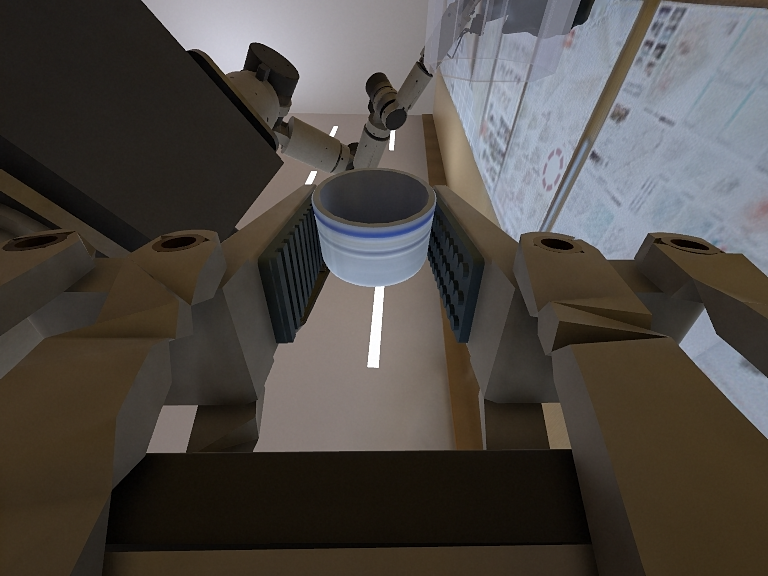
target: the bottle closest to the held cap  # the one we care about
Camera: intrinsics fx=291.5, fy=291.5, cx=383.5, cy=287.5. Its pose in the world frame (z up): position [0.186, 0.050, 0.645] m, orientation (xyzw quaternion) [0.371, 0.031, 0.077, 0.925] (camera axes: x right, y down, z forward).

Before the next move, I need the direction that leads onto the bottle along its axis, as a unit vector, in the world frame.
[0.00, 0.00, -1.00]
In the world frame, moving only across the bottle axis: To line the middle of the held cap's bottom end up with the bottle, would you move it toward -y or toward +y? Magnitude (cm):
0.17 cm -y
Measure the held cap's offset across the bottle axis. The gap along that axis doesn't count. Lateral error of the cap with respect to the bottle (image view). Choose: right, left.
Left
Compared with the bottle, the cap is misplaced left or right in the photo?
Left
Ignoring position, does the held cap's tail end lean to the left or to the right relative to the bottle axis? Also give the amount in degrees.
1° left
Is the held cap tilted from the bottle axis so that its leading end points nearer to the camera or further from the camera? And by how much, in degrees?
1° further
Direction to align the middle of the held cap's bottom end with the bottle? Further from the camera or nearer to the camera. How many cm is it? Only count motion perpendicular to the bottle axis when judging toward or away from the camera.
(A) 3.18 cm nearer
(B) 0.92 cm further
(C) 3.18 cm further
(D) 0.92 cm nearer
B
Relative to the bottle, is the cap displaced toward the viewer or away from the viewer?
Toward the viewer
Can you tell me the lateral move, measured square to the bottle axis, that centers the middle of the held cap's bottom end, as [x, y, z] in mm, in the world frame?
[25.9, -1.7, 0.0]
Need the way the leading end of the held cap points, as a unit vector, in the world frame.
[0.01, -0.01, -1.00]
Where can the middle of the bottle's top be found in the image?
(486, 68)
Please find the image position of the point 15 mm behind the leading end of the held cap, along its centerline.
(374, 238)
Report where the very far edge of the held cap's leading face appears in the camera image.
(382, 167)
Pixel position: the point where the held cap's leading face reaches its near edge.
(363, 228)
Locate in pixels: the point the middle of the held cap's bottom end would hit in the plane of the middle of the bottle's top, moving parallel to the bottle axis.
(371, 73)
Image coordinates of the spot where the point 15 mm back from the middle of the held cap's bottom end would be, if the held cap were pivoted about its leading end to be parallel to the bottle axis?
(375, 237)
